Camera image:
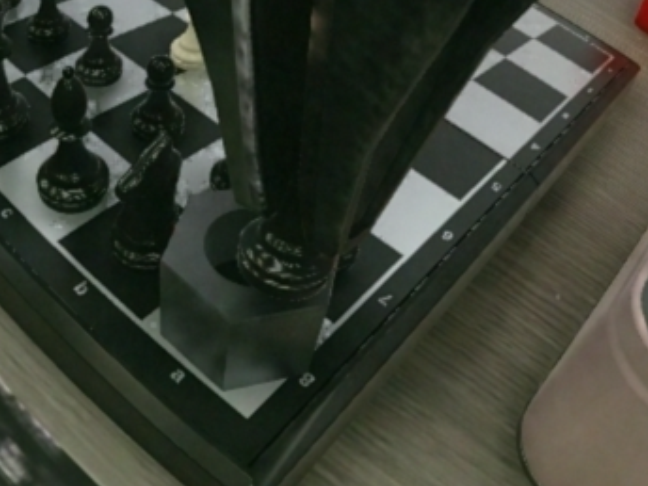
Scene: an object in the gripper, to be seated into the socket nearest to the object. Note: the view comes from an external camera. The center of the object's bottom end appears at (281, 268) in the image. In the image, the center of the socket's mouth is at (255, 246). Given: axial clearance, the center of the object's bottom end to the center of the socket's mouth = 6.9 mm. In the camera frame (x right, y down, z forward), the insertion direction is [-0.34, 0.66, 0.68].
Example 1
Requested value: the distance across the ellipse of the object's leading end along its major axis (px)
94
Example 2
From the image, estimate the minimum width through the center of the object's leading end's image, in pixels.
60
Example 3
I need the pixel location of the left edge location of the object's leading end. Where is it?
(236, 255)
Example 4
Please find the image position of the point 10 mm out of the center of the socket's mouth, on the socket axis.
(261, 210)
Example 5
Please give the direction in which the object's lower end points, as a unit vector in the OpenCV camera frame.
[-0.40, 0.75, 0.53]
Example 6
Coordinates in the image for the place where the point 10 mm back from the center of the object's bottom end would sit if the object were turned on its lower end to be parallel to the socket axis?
(290, 231)
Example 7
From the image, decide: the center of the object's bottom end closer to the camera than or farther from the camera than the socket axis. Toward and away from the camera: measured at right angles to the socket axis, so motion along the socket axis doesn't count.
closer
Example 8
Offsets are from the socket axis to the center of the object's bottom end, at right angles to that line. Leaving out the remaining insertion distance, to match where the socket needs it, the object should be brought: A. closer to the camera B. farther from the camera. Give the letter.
B
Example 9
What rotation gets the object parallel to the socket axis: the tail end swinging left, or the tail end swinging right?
left
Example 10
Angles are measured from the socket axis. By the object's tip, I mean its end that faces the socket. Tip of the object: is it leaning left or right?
Left.
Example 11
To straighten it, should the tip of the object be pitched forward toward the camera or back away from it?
The tip should be pitched back away from the camera.
